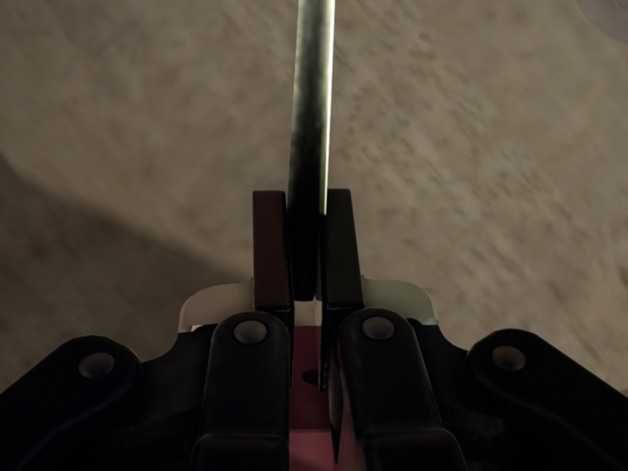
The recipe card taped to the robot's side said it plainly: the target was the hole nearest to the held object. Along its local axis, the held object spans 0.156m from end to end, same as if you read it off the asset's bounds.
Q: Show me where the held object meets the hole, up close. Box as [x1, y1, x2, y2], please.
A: [170, 171, 470, 471]
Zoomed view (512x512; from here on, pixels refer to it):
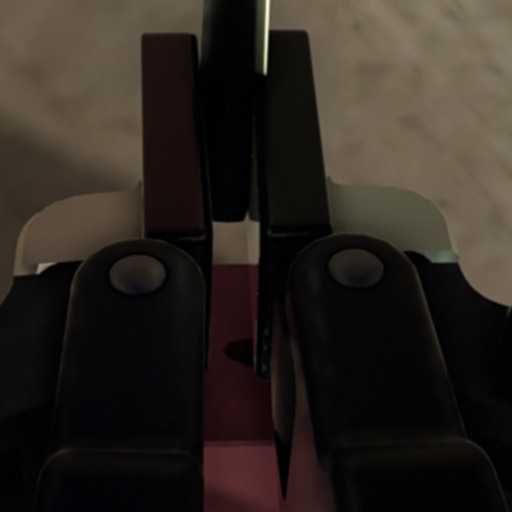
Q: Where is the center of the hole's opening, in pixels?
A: (270, 353)
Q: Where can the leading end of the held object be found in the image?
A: (226, 219)
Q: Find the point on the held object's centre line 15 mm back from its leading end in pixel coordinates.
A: (230, 117)
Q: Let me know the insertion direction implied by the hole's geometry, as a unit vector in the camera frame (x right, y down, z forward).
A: [-0.05, 0.88, 0.48]
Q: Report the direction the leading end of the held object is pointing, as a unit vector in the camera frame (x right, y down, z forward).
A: [-0.05, 0.82, 0.57]
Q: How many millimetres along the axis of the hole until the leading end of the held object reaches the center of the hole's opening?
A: 18.1 mm
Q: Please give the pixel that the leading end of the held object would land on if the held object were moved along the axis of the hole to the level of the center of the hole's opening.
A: (220, 338)
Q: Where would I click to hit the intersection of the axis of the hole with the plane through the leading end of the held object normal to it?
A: (279, 233)
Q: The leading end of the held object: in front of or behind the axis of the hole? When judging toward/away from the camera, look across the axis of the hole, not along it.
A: behind
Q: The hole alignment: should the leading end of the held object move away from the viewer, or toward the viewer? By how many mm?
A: 2.2 mm toward
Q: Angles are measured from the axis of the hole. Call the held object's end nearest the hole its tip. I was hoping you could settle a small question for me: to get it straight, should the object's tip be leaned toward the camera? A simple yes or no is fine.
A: Yes
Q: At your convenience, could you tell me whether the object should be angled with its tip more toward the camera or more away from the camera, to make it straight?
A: Toward
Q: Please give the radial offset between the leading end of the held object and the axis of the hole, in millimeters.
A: 6.8
